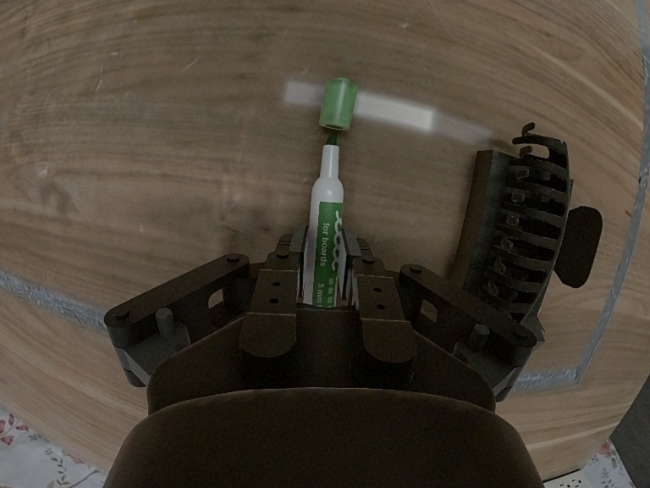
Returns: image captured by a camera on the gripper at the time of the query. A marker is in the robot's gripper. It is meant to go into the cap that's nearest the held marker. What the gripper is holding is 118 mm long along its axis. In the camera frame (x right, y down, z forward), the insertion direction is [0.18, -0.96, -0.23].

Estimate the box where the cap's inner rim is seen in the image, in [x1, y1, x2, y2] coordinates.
[324, 124, 343, 128]
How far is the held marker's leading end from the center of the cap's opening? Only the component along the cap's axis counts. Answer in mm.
4 mm
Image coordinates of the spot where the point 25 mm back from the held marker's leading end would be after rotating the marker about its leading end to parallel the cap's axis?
[325, 181]
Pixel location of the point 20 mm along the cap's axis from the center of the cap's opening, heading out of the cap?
[327, 164]
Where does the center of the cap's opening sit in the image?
[334, 126]
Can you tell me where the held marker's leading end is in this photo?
[333, 133]
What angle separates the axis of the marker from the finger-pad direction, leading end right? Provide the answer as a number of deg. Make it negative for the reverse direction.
0
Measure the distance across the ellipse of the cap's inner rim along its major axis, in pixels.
18
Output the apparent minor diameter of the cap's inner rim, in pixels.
3
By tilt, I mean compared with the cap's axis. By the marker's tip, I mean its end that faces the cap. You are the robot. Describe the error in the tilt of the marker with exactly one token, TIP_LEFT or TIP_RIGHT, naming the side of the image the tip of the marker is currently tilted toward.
TIP_LEFT
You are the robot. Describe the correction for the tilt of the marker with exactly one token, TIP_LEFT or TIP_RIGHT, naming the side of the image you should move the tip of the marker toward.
TIP_RIGHT
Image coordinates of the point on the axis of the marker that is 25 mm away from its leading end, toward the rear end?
[330, 181]
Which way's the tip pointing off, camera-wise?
Away from the camera.
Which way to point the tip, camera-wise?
Toward the camera.
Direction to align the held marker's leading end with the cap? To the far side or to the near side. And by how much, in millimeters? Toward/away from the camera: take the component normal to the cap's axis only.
Unclear from this view: somewhere between 2 mm to the near side and 13 mm to the far side. A closer look or another angle would help.
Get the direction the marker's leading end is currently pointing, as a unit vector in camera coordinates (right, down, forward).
[0.07, -0.98, -0.17]
